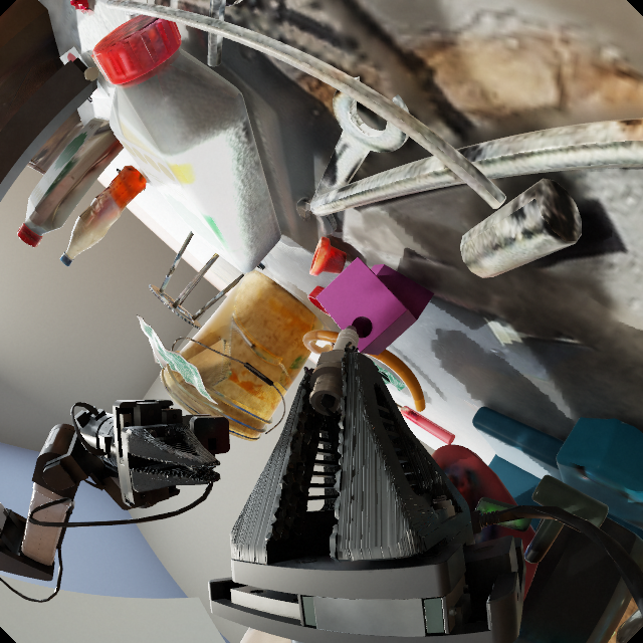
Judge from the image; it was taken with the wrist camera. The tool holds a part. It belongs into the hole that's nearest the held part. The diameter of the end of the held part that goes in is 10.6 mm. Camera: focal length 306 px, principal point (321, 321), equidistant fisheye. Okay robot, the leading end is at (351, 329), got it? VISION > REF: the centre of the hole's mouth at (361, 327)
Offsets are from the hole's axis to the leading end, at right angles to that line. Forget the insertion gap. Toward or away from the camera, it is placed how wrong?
Too far away from the camera
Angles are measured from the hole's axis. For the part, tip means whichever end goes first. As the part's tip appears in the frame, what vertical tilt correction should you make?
Tip tilted down
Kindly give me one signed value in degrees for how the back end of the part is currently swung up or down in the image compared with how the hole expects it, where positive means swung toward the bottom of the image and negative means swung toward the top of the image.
+29°
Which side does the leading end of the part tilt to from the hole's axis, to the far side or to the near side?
Far side
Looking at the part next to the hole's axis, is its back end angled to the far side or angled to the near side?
Near side
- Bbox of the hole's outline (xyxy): [351, 316, 372, 338]
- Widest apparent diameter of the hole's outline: 22 px
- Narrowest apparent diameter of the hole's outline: 21 px
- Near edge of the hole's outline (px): (371, 330)
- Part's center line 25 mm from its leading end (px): (342, 356)
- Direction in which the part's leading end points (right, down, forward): [0.23, -0.45, 0.86]
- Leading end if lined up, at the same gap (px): (355, 324)
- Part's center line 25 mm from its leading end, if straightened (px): (332, 323)
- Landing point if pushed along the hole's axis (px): (357, 332)
